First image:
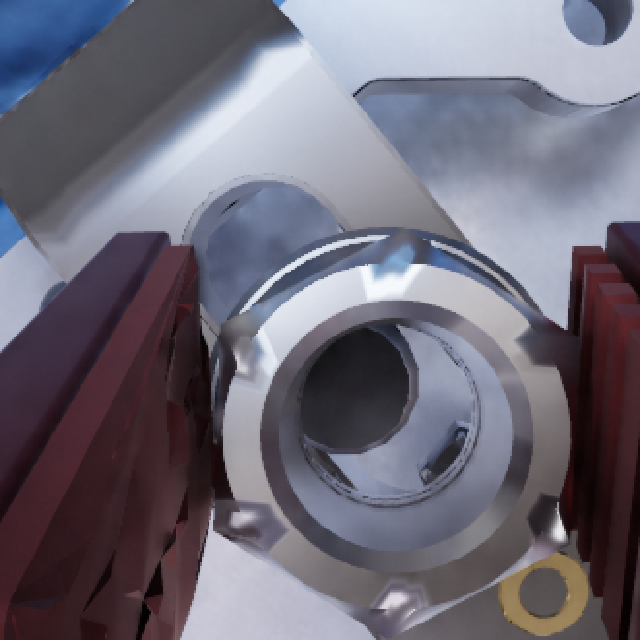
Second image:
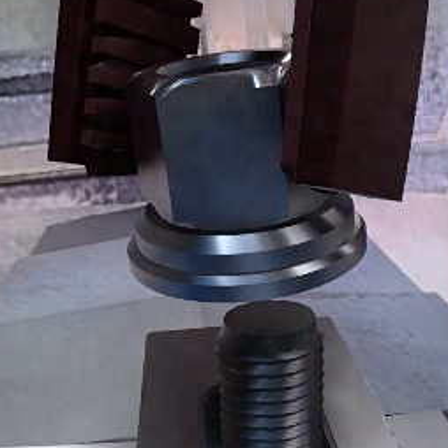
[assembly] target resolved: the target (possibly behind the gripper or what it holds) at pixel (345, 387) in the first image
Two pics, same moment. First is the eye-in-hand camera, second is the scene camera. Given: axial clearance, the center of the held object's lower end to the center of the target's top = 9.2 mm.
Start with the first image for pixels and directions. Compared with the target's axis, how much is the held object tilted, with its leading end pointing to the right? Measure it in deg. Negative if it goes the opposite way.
1
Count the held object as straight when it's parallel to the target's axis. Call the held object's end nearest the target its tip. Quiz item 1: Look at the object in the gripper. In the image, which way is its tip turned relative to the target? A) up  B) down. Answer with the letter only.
B
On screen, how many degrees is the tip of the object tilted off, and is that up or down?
6°, down
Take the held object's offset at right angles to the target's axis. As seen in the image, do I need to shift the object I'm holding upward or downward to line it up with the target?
upward
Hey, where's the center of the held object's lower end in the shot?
[385, 410]
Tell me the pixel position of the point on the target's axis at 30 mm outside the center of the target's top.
[350, 451]
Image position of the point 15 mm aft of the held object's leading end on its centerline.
[391, 423]
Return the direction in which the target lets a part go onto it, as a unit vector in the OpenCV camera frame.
[-0.02, -0.12, 0.99]
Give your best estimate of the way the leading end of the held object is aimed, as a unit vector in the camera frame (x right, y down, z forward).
[0.00, -0.02, 1.00]
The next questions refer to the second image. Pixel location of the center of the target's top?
[269, 316]
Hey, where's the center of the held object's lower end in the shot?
[247, 247]
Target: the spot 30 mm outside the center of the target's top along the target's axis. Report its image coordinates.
[255, 92]
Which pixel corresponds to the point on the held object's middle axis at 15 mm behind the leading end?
[235, 139]
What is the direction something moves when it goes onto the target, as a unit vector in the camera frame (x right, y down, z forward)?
[0.11, 0.96, 0.28]
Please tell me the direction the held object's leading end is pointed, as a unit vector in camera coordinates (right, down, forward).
[0.16, 0.92, 0.36]
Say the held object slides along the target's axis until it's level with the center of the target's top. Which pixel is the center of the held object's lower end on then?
[251, 310]
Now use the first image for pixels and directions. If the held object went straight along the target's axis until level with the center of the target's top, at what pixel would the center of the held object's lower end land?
[381, 394]
